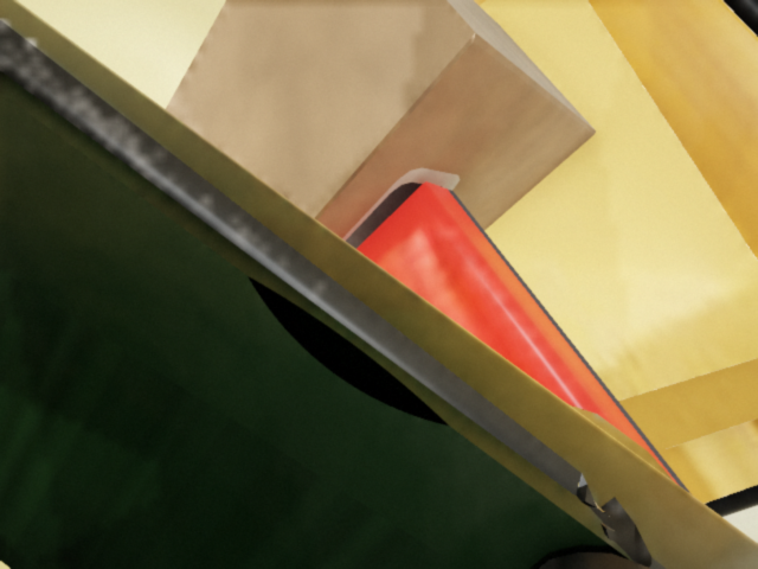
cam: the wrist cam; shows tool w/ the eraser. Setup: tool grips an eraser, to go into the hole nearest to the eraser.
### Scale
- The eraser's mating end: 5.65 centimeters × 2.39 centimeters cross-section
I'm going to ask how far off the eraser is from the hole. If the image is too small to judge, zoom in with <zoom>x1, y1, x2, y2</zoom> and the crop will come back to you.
<zoom>210, 100, 580, 470</zoom>
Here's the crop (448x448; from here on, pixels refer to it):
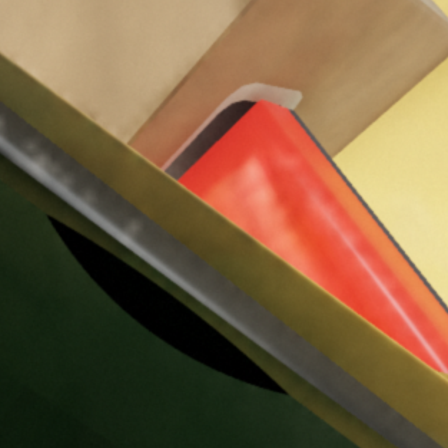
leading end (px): [193, 184]
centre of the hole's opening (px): [180, 188]
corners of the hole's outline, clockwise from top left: [232, 98], [291, 107], [143, 251], [74, 266]
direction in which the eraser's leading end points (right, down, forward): [-0.52, -0.79, 0.34]
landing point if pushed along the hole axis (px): [190, 180]

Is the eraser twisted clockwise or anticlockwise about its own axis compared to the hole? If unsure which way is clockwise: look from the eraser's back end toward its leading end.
clockwise

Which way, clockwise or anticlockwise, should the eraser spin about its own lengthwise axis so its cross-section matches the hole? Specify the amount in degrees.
anticlockwise, 3.4 degrees

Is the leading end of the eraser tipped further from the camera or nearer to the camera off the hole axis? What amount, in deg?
further, 4.4 degrees

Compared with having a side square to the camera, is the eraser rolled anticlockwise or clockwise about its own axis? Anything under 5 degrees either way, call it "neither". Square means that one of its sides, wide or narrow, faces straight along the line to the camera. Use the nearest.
anticlockwise
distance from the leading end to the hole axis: 3.2 mm
